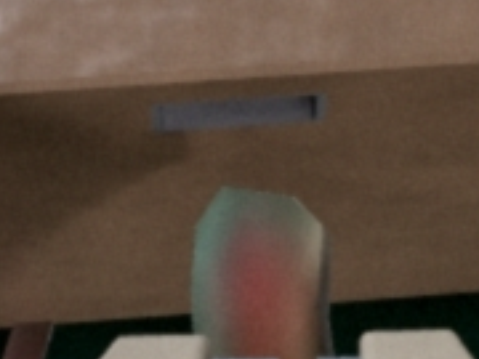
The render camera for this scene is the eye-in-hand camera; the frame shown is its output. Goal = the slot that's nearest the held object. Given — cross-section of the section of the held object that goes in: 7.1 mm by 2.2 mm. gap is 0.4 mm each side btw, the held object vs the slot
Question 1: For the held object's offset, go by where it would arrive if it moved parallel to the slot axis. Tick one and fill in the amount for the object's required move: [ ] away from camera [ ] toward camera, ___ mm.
Away from camera, 3 mm
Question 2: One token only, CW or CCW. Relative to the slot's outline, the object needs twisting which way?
CW
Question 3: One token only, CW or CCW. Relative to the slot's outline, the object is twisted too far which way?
CCW
